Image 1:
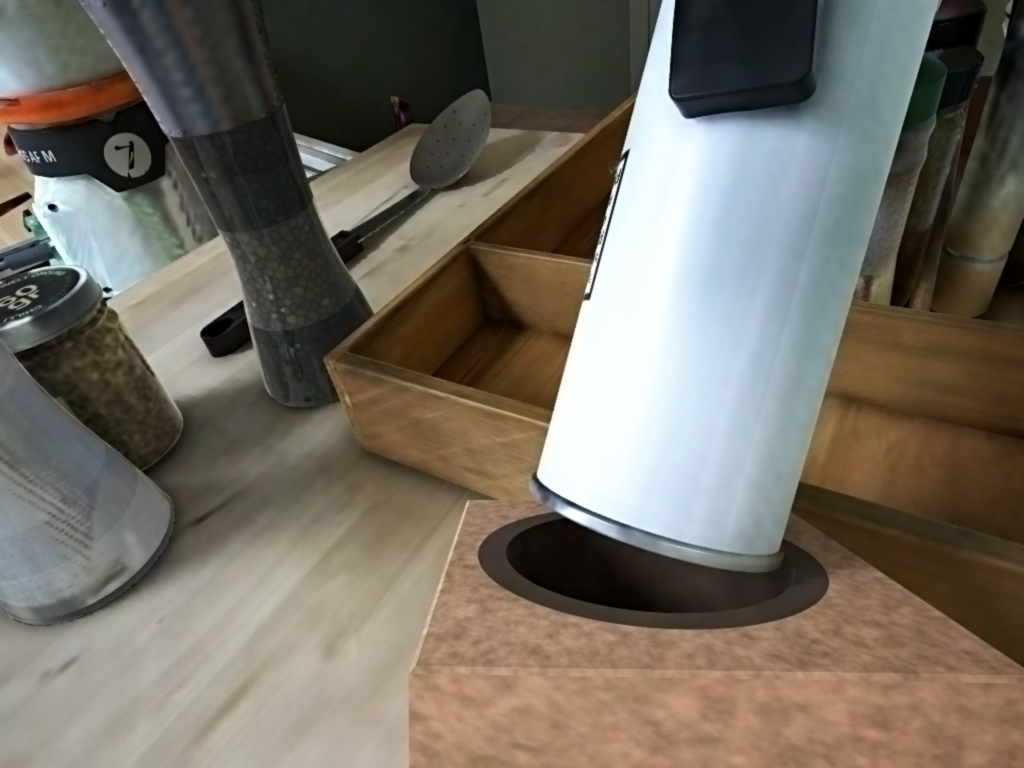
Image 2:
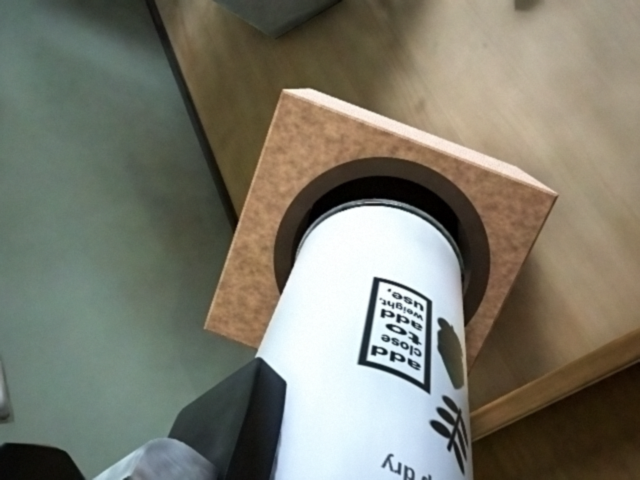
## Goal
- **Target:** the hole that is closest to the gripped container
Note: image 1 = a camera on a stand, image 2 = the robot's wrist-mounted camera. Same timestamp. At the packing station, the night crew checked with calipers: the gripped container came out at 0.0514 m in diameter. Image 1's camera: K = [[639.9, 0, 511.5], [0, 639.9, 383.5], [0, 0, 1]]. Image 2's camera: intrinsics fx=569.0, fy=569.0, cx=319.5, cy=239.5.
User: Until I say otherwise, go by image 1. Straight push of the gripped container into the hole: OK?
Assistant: Not yet. Tilt the gripped container's rear end 13.7° left and 4.1° to the near side, pivoting on its leading end. Then push it straight in.
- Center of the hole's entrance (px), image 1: (644, 552)
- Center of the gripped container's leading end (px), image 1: (649, 519)
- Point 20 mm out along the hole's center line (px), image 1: (646, 457)
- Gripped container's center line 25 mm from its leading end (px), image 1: (682, 401)
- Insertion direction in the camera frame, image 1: [-0.01, 1.00, 0.08]
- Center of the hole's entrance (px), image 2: (379, 265)
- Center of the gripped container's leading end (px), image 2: (377, 274)
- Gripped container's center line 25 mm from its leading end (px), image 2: (369, 324)
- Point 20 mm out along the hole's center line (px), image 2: (377, 286)
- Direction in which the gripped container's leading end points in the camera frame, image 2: [0.18, -0.48, 0.86]
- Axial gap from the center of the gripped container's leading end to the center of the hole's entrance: 7.1 mm
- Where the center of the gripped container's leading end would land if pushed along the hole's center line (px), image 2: (378, 267)
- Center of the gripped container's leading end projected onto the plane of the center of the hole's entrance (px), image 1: (648, 552)
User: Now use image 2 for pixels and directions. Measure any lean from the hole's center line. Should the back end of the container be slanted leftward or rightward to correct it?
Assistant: It should be slanted rightward.
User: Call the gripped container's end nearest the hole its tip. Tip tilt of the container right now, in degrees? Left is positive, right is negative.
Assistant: -2.9°
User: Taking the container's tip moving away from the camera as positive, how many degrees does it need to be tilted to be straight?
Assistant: 14.0°
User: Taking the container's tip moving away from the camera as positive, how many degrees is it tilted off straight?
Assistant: -14.0°
